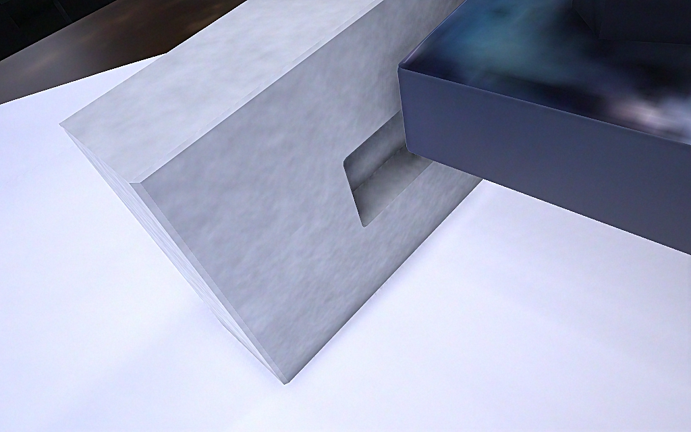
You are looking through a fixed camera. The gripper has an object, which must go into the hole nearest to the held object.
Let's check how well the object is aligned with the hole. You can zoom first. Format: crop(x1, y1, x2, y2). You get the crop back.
crop(261, 0, 691, 430)
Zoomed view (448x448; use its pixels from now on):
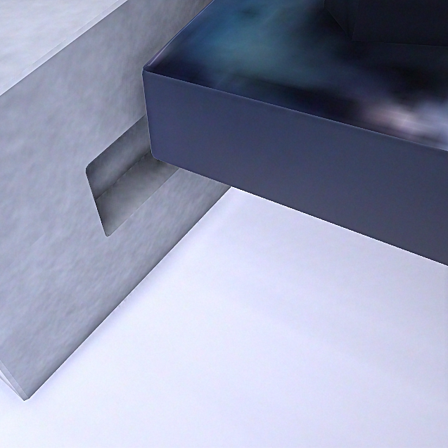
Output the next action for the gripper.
Tilt the object's back end 4 deg down in the image and 6 deg closer to the camera, pivoting on its leading end. Roll it 3 deg counterclockwise, as seen from its back end. Shift the object 21 mm down in the image and 7 mm farther from the camera. Then push it straight in.
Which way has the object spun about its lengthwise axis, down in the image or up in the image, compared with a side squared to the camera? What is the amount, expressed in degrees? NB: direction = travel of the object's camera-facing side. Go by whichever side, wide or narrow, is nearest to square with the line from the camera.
down, 35 deg
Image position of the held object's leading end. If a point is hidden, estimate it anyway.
(203, 53)
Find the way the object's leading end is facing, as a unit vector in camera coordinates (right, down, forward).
[-0.78, -0.35, 0.51]
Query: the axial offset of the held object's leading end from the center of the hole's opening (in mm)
5 mm
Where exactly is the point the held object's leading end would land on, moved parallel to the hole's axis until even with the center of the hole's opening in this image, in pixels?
(183, 48)
